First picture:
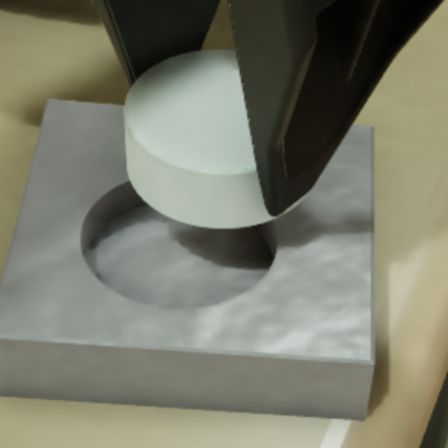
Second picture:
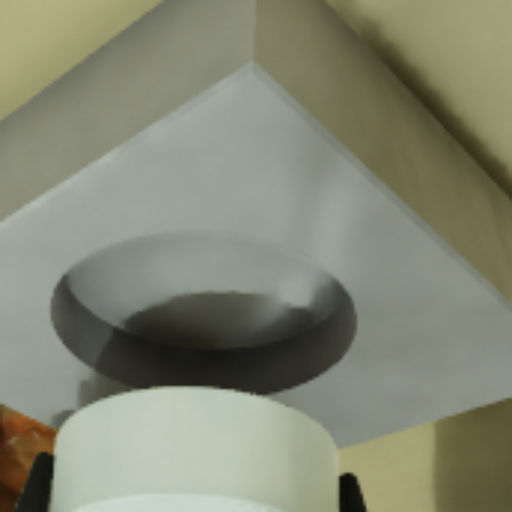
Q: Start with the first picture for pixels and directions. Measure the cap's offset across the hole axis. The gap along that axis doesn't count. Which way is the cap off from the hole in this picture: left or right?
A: right

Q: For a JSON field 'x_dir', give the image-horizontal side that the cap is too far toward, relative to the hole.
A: right

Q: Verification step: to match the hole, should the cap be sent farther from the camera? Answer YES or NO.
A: NO
